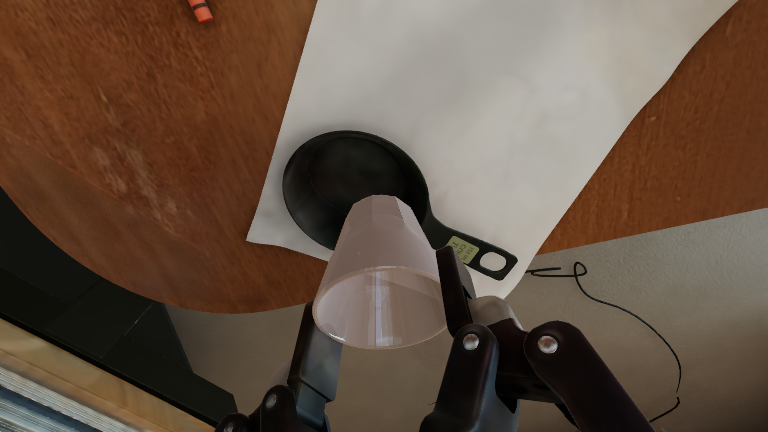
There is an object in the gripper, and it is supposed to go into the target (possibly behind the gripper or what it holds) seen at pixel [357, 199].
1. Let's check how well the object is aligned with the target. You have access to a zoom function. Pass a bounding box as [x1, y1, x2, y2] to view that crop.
[200, 70, 510, 380]
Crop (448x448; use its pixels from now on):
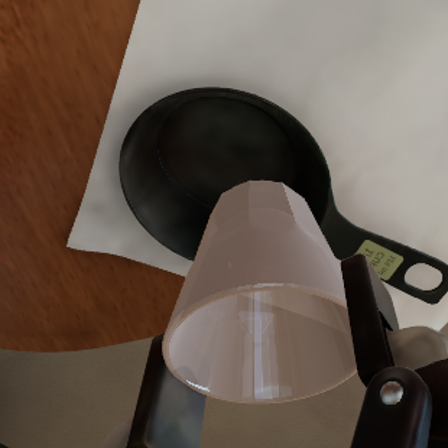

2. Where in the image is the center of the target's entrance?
[227, 187]

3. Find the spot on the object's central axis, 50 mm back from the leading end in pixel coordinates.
[267, 331]

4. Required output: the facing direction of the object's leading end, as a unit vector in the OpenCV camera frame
[-0.05, -0.66, 0.75]

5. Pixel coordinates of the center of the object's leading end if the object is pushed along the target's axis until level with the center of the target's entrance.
[258, 183]

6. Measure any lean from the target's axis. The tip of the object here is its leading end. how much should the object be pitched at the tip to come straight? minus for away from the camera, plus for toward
-15.6°

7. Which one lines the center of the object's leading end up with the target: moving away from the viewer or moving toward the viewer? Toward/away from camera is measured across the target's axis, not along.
Away

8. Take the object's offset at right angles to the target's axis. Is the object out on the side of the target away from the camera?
No

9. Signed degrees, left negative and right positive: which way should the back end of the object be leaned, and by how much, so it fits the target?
-2.1°

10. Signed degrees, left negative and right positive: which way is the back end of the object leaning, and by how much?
+2.1°

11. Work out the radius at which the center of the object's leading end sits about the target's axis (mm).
13.4 mm
